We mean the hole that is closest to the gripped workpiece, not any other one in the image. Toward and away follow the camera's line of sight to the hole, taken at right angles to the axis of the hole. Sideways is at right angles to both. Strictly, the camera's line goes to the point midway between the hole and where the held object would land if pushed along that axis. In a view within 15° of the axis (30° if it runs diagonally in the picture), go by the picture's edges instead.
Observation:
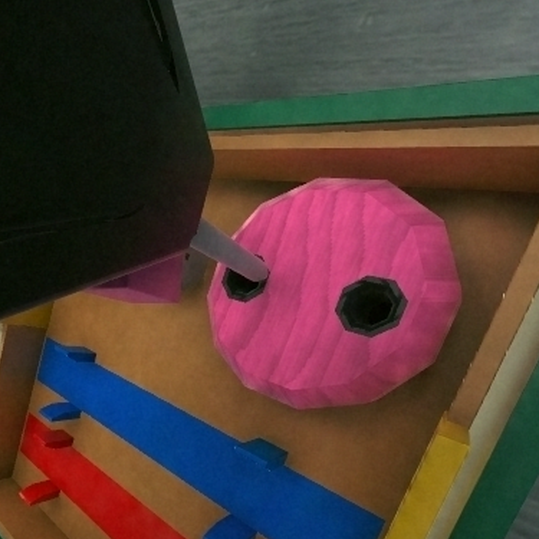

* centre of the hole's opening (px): (244, 277)
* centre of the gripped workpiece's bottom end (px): (263, 275)
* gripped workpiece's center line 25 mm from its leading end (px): (209, 240)
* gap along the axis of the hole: 1.7 mm
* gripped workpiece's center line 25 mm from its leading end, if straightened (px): (197, 243)
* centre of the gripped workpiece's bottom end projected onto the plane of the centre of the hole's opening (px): (267, 276)

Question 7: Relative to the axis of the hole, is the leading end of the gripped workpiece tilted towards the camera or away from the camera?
away

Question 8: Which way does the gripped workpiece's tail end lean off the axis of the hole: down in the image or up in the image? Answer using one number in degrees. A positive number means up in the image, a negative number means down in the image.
2

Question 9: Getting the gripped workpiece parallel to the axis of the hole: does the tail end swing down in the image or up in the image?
down

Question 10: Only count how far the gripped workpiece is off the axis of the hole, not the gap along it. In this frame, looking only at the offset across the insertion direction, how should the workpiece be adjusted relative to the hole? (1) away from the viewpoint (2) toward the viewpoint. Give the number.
1
